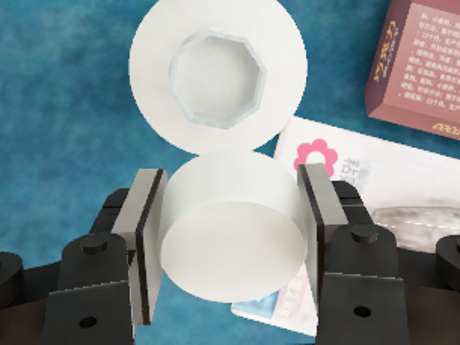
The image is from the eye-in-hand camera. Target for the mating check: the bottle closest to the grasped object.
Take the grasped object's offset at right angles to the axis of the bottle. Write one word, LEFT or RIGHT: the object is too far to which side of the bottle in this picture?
RIGHT
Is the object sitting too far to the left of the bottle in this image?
No
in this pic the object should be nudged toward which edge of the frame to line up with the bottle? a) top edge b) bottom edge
a
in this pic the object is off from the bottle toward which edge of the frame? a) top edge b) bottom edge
b
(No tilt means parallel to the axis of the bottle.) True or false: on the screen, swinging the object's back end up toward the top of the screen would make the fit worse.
False
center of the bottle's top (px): x=217, y=80
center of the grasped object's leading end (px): x=231, y=203
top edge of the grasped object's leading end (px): x=232, y=149
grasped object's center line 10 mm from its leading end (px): x=232, y=232
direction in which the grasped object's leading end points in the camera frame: [-0.04, -0.51, 0.86]
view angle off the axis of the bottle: 6°
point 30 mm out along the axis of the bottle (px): x=216, y=93
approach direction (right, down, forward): [-0.04, -0.10, 0.99]
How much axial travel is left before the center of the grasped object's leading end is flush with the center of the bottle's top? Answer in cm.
Unclear when looking along the axis: roughly 1.6 to 3.4 cm. A side view would help.
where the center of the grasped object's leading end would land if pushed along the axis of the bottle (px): x=230, y=178
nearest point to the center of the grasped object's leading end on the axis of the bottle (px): x=216, y=90
